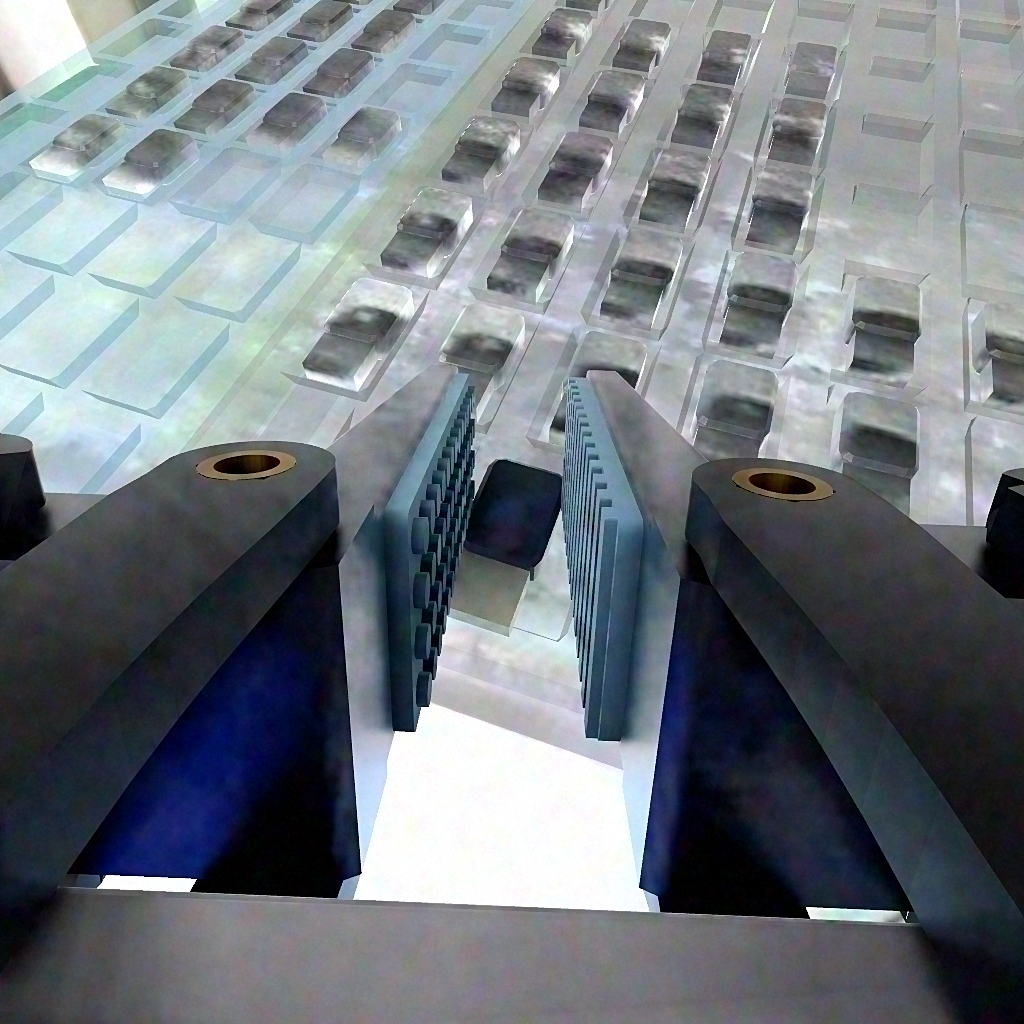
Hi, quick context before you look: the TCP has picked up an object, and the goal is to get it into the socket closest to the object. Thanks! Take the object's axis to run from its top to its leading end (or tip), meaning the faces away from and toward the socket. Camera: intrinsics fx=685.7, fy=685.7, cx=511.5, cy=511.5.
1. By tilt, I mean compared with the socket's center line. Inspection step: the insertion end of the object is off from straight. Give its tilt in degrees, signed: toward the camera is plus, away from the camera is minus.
-4°

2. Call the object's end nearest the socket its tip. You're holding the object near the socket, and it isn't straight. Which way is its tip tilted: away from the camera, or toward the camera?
away

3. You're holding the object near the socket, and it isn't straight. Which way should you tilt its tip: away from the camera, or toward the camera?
toward

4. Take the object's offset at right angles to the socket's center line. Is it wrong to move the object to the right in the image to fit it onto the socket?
No

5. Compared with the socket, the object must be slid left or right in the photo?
Right

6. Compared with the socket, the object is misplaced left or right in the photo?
Left

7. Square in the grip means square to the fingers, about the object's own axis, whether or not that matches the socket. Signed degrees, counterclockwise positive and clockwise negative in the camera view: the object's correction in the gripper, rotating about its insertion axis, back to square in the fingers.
17°

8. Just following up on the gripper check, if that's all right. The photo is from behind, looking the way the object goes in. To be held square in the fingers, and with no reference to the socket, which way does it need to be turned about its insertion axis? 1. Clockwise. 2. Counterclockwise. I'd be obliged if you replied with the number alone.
2

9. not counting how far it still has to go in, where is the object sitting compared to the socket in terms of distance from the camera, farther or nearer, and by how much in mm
nearer, 3.6 mm
